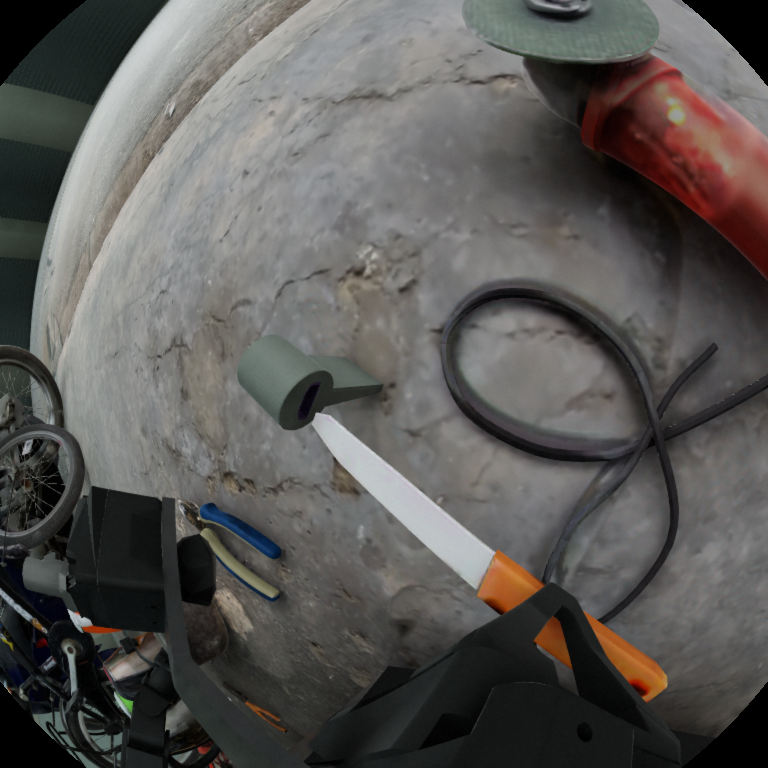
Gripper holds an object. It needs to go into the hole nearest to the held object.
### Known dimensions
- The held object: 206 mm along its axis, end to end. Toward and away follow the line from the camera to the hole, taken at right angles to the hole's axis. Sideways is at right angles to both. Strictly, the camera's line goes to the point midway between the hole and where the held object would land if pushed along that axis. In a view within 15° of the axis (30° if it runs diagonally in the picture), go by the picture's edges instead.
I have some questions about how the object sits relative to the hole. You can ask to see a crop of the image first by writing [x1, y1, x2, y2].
[250, 350, 370, 470]
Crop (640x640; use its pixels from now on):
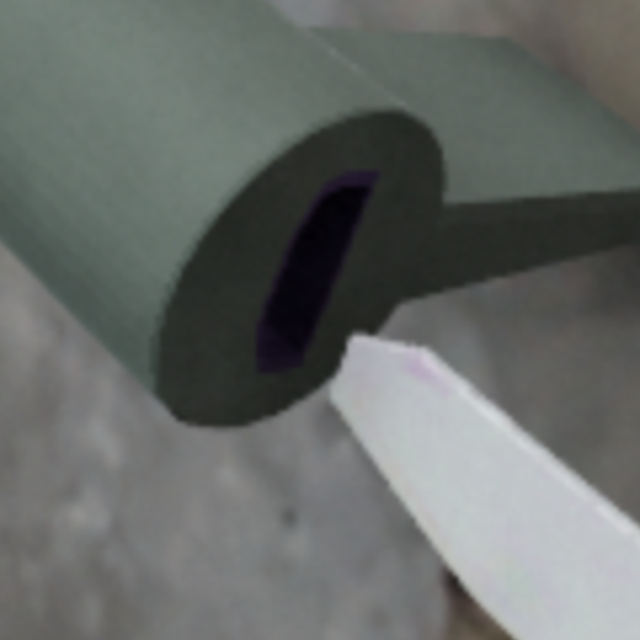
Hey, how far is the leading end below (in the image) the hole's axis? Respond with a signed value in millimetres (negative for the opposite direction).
+3.9
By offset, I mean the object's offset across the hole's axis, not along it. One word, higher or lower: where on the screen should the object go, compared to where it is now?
higher
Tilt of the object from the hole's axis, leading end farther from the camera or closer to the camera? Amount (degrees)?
farther, 6°
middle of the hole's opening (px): (308, 276)
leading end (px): (343, 363)
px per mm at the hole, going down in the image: 10.8
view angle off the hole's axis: 59°
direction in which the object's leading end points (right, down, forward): [-0.70, -0.53, 0.48]
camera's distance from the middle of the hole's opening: 16.6 cm
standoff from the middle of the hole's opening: 8.7 mm
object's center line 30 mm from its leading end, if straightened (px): (586, 570)
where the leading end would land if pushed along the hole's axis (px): (281, 308)
